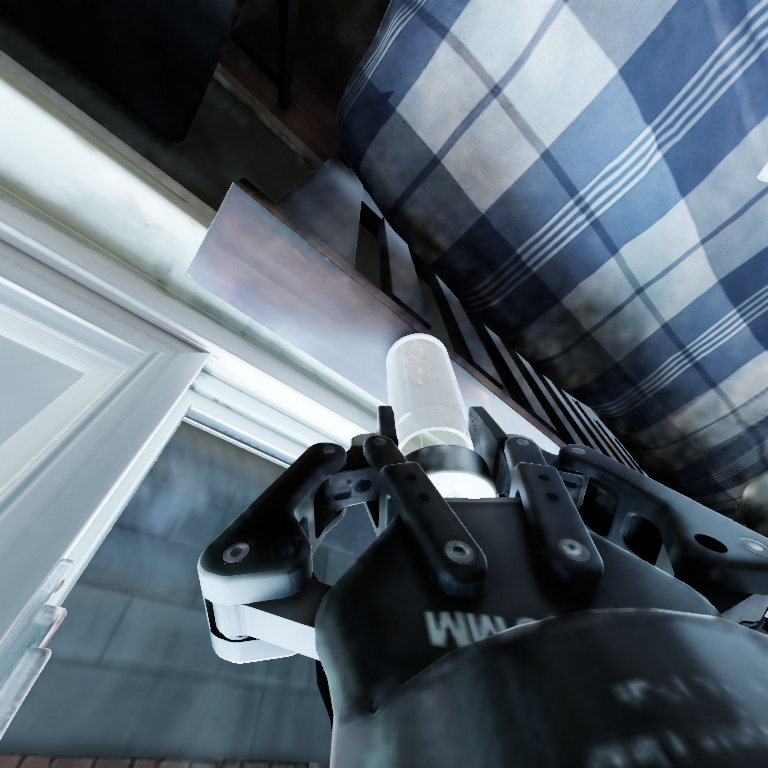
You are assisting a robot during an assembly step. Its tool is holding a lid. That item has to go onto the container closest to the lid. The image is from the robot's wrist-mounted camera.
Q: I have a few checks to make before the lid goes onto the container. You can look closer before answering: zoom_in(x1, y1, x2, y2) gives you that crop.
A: zoom_in(370, 370, 520, 520)
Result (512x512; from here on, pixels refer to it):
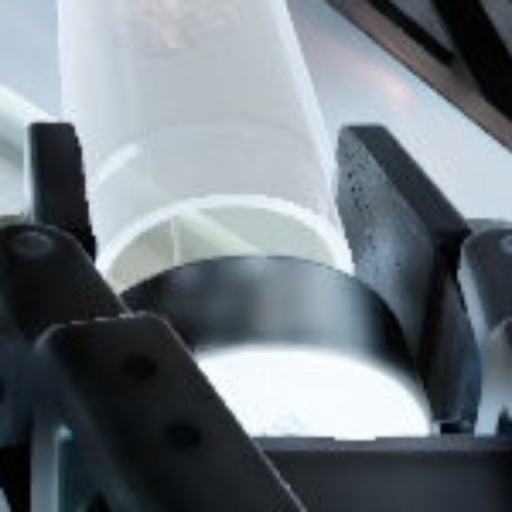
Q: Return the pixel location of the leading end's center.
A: (233, 369)
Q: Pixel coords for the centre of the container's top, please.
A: (220, 288)
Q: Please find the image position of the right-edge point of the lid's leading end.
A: (404, 342)
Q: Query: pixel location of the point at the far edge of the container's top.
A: (235, 368)
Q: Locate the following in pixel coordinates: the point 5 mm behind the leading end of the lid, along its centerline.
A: (239, 402)
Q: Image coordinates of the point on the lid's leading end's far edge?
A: (252, 465)
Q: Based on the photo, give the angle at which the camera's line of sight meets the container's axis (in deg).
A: 50°
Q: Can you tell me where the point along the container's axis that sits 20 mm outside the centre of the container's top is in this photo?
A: (243, 407)
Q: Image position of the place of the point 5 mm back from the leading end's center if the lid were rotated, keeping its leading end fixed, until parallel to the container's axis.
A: (239, 402)
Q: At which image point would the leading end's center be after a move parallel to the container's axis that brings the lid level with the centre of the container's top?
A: (213, 266)
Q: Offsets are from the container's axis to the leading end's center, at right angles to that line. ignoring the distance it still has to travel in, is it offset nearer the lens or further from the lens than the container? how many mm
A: nearer the lens, 4.8 mm
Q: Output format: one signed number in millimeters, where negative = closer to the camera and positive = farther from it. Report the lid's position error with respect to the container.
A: -4.8
